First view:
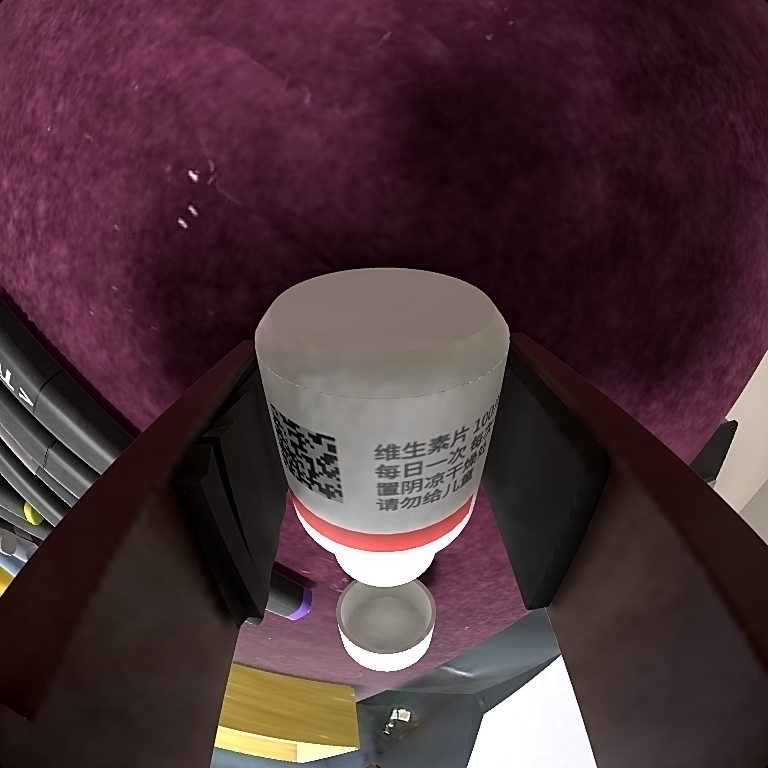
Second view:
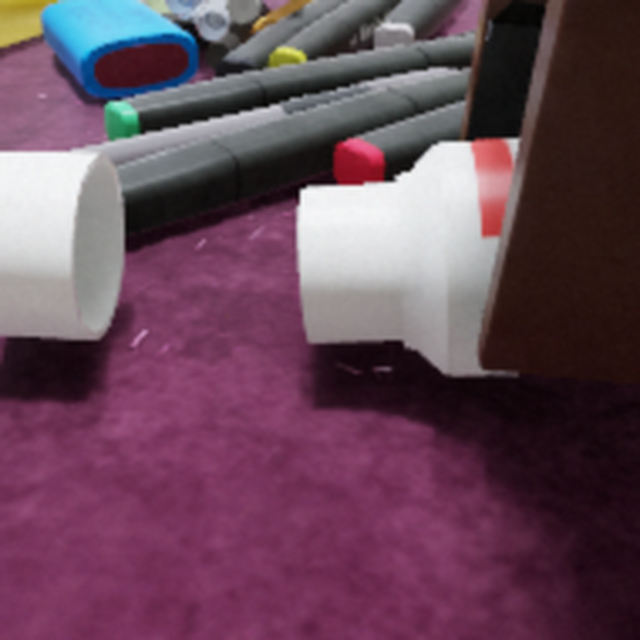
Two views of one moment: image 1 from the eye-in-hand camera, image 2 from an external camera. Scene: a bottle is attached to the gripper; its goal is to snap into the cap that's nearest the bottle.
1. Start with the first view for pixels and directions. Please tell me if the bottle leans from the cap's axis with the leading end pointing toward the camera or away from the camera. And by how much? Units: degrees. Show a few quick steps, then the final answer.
Leading end at (385, 541)
50 mm back along its center line: (382, 359)
If it were straight, that would be at (381, 345)
The difference has a component of 12.6 px toward the camera
At about 2.51 px/mm, that's 12.6 / 2.51 = 5.0 mm
Its back end leans asin(5.0 / 50) = 6° that way, so its leading end points away from the camera
Answer: 6 degrees away

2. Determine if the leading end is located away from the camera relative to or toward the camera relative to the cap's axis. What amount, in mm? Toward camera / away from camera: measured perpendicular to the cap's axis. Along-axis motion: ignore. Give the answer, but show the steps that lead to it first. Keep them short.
The first view: leading end at (385, 541), cap at (386, 610)
The second view: leading end at (307, 265), cap at (100, 247)
Let g be the gap along the axis, d the offset away from the first view's camera, and s the offset to the right in the first view
s ≈ 0.1 mm
In the first view it looks 16.9 mm out along the axis: 0.45 g + 0.89 d = 16.9
In the second view it looks 32.8 mm out along the axis: 0.96 g + 0.13 d - 0.25 s = 32.8
Solving: g = 33.9 mm, d = 1.8 mm
Answer: 1.8 mm away

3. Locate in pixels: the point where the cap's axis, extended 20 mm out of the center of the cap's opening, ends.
(385, 576)

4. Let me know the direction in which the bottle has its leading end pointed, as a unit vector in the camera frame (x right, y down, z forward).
[0.01, 0.83, 0.56]

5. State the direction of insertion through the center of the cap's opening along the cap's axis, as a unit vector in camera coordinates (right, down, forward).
[0.01, 0.88, 0.47]

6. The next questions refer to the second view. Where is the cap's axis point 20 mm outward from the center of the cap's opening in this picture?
(221, 252)

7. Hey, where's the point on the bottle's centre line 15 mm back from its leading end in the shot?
(401, 261)

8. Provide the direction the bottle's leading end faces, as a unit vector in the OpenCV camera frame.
[-0.99, 0.04, 0.15]

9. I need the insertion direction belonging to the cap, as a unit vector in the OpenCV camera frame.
[-0.99, -0.04, 0.10]

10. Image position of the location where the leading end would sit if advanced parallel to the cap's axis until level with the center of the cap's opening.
(101, 256)

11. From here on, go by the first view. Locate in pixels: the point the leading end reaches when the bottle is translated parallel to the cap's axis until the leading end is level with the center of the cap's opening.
(386, 605)

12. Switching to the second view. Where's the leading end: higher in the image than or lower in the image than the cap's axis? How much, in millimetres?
1.5 mm lower

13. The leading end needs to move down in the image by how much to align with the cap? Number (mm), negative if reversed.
-1.5
